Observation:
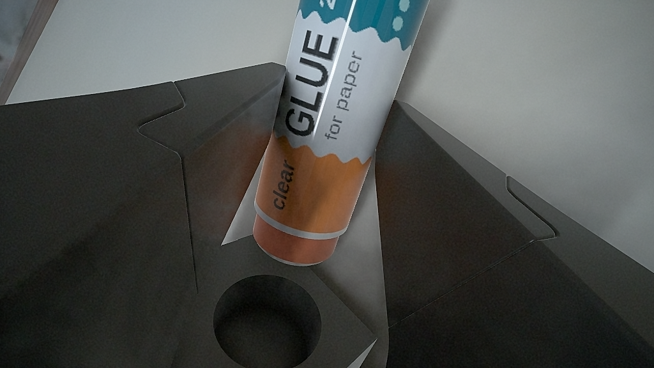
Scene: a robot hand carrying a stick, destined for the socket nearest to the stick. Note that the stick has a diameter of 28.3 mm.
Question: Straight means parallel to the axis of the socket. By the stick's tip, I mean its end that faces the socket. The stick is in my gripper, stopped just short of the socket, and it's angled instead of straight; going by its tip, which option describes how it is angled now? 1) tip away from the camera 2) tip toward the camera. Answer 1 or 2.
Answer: 2
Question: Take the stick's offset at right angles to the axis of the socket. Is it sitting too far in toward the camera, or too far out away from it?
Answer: Too far out away from it
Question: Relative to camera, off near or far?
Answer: Far
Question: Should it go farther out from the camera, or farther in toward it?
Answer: Farther in toward the camera, 19 mm.
